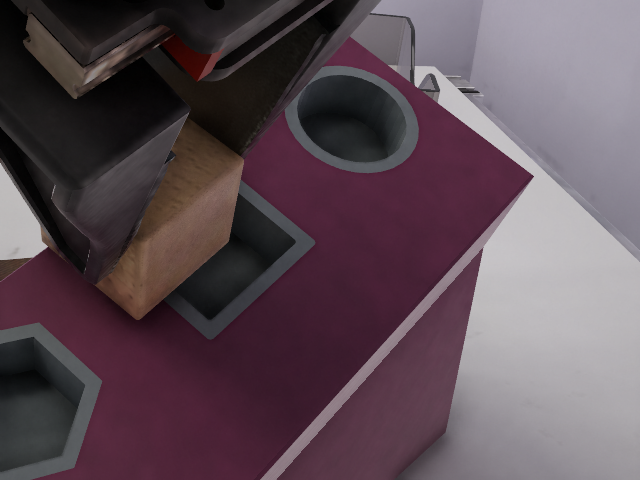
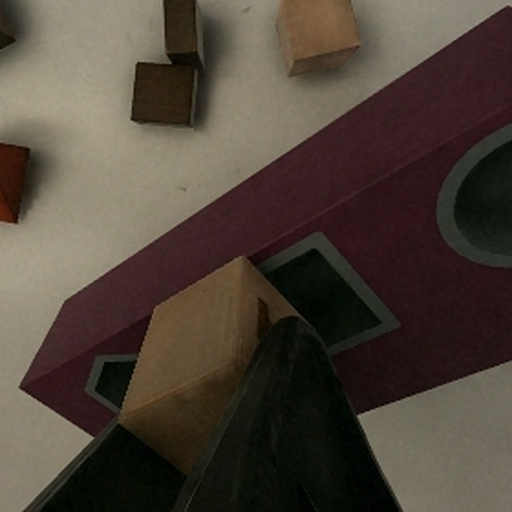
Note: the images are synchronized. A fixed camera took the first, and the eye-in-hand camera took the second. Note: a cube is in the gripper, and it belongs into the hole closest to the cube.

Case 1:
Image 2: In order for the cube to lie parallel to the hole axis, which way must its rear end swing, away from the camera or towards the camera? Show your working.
Leading end at [234, 317]
20 mm back along its center line: [227, 390]
If it were straight, that would be at [231, 393]
The difference has a component of 2.6 px towards the camera
At about 2.89 px/mm, that's 2.6 / 2.89 = 0.9 mm
Its rear end leans asin(0.9 / 20) = 3° that way, so its leading end points away from the camera
So: Away

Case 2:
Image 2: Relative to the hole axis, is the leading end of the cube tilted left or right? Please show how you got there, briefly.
Leading end at [234, 317]
20 mm back along its center line: [227, 390]
If it were straight, that would be at [231, 393]
The difference has a component of 3.1 px left
At about 4.62 px/mm, that's 3.1 / 4.62 = 0.7 mm
Its rear end leans asin(0.7 / 20) = 2° that way, so its leading end points right
So: Right

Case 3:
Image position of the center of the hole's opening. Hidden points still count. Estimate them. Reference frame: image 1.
[206, 238]

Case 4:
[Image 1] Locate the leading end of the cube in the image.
[137, 241]

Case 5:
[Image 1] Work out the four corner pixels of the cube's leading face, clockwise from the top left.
[40, 241], [136, 169], [230, 242], [137, 322]

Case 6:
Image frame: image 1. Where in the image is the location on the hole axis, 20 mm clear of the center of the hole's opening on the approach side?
[218, 188]

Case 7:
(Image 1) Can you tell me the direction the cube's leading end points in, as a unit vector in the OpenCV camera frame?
[-0.19, 0.57, 0.80]

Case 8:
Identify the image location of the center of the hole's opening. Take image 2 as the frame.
[297, 312]

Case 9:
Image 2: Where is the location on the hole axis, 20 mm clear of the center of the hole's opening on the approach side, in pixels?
[307, 387]

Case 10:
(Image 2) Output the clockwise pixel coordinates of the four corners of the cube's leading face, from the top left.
[154, 306], [243, 252], [316, 329], [226, 372]

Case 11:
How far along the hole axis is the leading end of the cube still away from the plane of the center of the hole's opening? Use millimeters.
1.6 mm

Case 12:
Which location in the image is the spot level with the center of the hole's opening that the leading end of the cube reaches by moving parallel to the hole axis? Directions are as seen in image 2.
[234, 312]

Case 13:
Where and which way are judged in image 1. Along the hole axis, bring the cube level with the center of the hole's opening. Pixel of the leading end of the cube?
[136, 245]

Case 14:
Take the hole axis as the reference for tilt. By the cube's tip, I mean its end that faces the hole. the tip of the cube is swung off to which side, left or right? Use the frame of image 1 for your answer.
right
